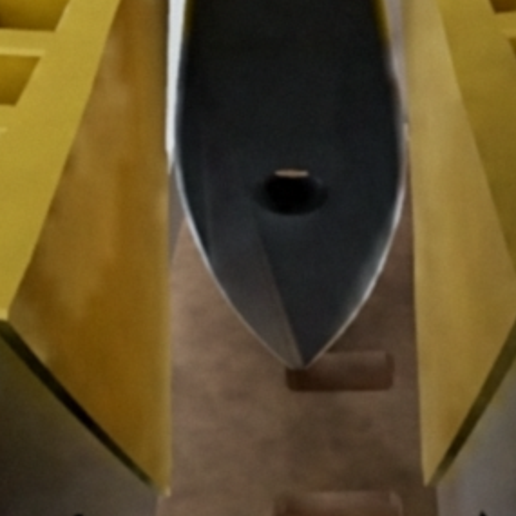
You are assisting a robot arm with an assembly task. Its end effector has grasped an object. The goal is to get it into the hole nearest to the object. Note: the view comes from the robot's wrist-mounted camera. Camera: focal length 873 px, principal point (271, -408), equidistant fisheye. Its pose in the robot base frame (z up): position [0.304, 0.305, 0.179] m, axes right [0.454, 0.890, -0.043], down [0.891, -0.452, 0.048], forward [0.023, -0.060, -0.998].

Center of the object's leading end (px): (298, 360)
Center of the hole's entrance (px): (339, 371)
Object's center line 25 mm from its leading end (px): (295, 284)
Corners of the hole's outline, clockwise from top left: (285, 352), (394, 350), (396, 390), (282, 391)
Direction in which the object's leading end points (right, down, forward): [0.04, 0.99, 0.17]
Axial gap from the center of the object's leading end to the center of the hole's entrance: 5.1 mm
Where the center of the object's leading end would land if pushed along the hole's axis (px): (299, 375)
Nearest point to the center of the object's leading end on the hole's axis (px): (339, 355)

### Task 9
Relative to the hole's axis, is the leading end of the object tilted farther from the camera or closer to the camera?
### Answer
Farther

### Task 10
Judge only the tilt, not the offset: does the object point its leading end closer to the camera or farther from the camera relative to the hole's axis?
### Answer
Farther

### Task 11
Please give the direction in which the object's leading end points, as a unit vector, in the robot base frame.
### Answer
[0.90, -0.42, -0.12]

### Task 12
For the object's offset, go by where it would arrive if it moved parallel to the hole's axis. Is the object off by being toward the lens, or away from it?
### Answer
Toward the lens, 0.7 mm.

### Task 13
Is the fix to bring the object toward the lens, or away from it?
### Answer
Away from the lens, 0.7 mm.

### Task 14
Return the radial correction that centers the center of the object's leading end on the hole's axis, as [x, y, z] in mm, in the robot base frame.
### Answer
[2.9, 6.2, -0.8]

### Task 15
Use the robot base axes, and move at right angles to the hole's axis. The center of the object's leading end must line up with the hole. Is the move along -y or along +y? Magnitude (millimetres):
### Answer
6.2 mm +y

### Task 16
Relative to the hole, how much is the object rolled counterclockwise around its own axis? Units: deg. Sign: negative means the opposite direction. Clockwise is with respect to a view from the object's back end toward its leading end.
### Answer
1
